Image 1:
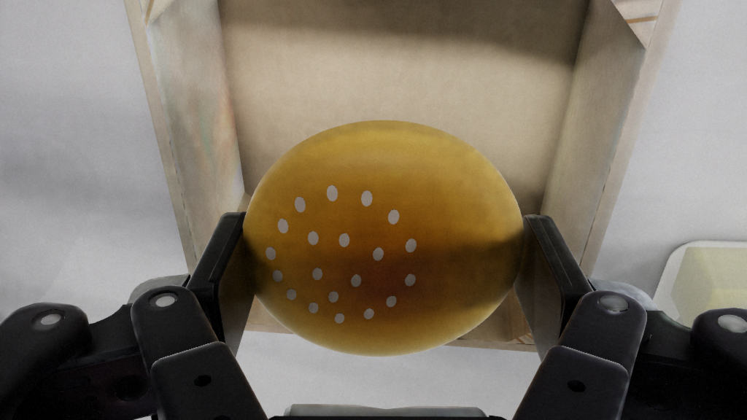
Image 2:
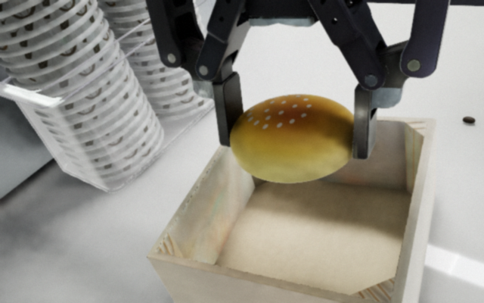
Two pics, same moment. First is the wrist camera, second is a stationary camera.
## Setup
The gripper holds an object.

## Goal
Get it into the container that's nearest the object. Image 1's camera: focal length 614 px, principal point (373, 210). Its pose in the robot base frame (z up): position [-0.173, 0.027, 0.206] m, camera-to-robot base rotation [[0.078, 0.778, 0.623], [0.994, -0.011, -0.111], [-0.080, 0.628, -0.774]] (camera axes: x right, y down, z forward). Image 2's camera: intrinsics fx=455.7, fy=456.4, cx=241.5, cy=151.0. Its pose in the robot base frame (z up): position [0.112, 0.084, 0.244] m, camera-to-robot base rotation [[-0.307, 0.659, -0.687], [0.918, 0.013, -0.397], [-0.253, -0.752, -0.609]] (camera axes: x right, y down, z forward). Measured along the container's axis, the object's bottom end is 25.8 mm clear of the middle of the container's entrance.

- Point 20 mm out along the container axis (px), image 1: (379, 240)
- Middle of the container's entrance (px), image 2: (297, 184)
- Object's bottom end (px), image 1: (382, 237)
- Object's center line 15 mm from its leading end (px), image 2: (291, 119)
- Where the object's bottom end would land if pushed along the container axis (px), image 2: (302, 177)

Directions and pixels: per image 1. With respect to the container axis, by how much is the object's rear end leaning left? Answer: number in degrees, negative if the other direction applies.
-4.3

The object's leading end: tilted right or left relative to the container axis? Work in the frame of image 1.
Left

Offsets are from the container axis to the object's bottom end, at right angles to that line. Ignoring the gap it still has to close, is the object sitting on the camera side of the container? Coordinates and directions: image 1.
Yes

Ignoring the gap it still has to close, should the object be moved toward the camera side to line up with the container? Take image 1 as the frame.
No
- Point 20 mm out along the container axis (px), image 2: (291, 158)

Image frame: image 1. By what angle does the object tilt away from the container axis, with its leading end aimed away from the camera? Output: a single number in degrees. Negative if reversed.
+4.3

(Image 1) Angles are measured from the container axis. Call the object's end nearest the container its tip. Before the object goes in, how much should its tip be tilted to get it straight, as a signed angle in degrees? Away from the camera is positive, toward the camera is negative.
-4.3°
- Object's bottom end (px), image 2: (294, 142)
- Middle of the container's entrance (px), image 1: (384, 195)
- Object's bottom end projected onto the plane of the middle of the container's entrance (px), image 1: (388, 178)

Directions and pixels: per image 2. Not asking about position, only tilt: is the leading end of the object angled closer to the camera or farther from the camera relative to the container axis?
Closer

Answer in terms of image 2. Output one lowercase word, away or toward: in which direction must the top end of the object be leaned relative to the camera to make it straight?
toward
